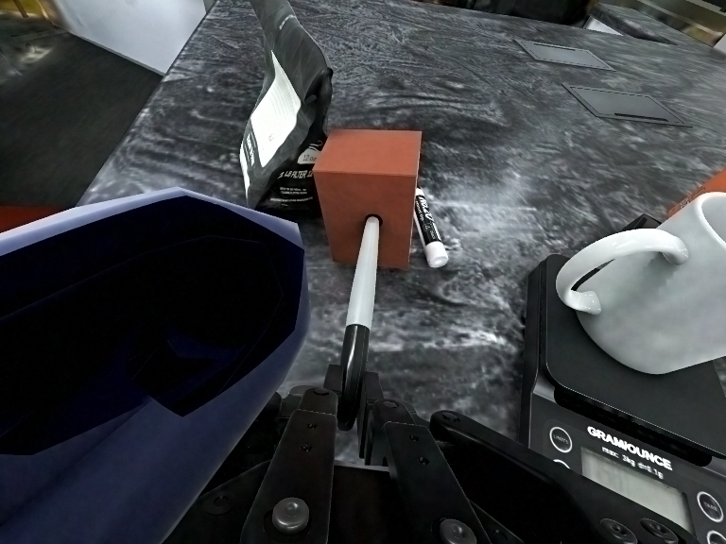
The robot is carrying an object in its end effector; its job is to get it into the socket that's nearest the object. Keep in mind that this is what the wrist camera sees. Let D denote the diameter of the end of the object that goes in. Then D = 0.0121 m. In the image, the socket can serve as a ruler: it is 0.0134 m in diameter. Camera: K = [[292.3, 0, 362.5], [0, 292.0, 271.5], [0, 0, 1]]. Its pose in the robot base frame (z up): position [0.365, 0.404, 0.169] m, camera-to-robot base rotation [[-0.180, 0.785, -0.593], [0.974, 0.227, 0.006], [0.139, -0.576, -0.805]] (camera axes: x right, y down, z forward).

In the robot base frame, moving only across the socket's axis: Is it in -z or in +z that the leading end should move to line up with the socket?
-z

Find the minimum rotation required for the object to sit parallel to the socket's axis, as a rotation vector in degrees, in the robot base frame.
[0, 0, -4]

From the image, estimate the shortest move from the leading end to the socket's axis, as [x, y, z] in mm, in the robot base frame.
[0.0, 0.5, -1.7]

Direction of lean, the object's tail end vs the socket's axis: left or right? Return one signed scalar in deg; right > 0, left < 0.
3.6

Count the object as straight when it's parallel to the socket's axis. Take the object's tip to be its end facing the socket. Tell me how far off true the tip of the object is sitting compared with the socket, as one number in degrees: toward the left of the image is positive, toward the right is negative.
3.6°

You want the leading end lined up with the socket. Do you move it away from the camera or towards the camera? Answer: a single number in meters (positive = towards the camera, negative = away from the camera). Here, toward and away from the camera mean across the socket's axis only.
-0.0017

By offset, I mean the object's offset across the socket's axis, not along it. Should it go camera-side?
No.

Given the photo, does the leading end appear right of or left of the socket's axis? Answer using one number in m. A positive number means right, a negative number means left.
-0.0005

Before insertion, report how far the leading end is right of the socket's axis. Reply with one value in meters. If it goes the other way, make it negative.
-0.0005

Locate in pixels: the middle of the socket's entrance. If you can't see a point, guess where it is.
(373, 220)

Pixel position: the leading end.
(373, 219)

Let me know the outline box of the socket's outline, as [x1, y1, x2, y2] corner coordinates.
[364, 213, 382, 227]

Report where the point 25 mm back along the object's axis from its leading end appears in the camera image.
(369, 244)

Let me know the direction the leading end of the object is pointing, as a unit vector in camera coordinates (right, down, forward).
[0.12, -0.79, 0.60]

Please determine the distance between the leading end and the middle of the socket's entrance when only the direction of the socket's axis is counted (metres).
0.0002

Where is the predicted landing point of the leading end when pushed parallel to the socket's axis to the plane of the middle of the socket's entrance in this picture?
(373, 219)

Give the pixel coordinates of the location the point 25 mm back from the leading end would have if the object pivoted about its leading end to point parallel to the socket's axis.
(367, 244)
